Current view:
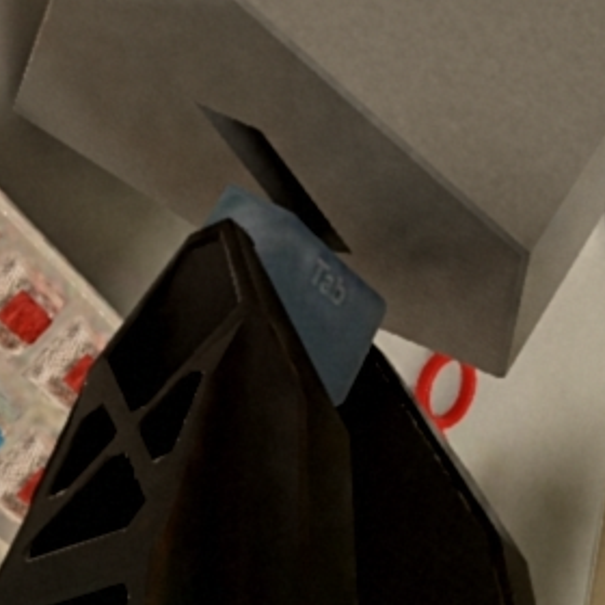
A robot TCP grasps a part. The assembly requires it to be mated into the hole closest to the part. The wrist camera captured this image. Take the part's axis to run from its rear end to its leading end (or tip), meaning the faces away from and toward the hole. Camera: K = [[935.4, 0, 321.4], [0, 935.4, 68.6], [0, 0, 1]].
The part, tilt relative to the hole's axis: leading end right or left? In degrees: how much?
8 deg left
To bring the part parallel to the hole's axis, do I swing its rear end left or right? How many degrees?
8 deg left
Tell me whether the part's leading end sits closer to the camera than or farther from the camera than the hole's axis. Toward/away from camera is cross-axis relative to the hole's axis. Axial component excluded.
Closer
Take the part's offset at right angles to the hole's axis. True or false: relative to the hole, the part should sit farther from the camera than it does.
True
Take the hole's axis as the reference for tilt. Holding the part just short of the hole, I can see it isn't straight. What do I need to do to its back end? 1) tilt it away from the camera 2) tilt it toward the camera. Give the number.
2
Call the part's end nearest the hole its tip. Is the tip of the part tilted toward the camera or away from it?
toward
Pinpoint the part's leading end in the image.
(320,247)
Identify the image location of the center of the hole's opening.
(281,187)
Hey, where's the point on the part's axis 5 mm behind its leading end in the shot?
(301,283)
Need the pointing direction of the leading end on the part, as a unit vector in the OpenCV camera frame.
[0.48, -0.78, 0.40]
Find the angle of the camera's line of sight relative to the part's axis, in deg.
76
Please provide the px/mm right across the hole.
7.6
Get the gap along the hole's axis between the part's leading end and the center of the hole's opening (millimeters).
4.4
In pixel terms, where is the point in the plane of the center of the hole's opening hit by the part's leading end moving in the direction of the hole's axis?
(341,220)
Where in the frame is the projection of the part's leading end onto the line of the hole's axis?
(260,212)
